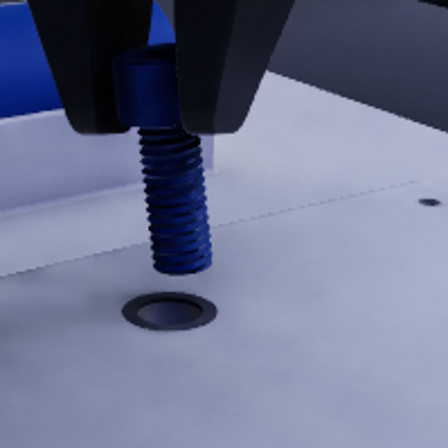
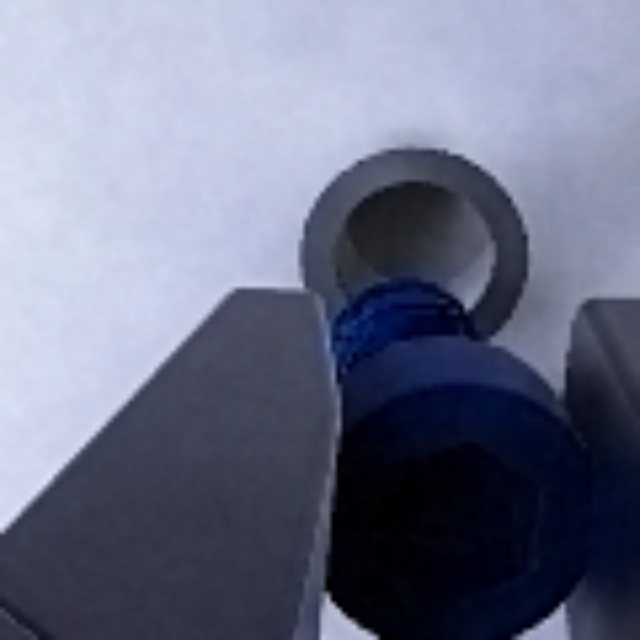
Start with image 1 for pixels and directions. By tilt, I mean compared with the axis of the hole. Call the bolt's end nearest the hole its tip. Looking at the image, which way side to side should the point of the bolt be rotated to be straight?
Left
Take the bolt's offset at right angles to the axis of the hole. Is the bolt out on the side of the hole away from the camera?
Yes
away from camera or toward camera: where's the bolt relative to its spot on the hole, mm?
away from camera, 3.3 mm
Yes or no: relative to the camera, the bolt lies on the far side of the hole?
Yes
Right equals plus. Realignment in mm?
-1.8 mm
